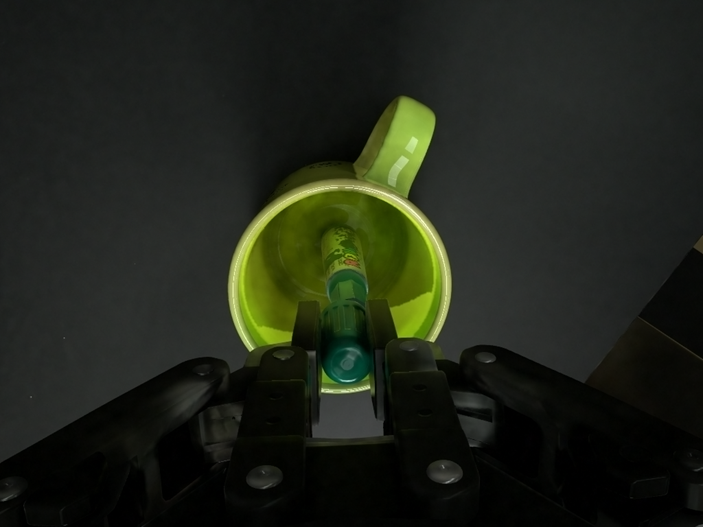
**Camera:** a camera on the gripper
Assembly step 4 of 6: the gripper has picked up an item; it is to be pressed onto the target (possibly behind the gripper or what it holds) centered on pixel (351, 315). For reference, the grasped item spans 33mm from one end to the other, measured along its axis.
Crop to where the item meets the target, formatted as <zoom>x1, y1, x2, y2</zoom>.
<zoom>290, 260, 400, 370</zoom>
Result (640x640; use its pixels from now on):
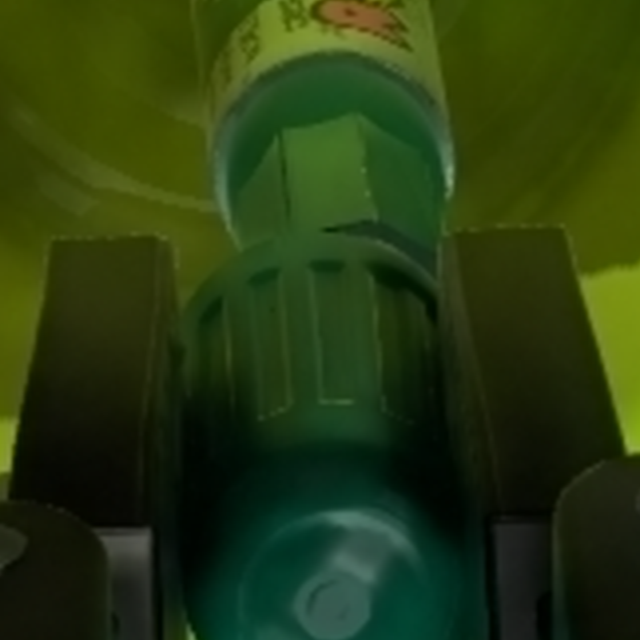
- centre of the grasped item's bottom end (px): (318, 371)
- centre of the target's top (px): (356, 325)
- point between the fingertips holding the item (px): (324, 407)
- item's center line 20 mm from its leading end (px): (328, 501)
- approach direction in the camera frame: [-0.05, -0.25, 0.97]
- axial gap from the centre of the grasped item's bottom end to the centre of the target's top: 2.6 mm
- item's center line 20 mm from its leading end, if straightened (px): (332, 505)
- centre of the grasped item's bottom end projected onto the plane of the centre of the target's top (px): (316, 355)
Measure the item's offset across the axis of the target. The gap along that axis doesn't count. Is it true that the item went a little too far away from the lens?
Yes
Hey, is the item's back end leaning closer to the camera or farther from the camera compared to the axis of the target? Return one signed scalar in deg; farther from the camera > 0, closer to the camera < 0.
-1
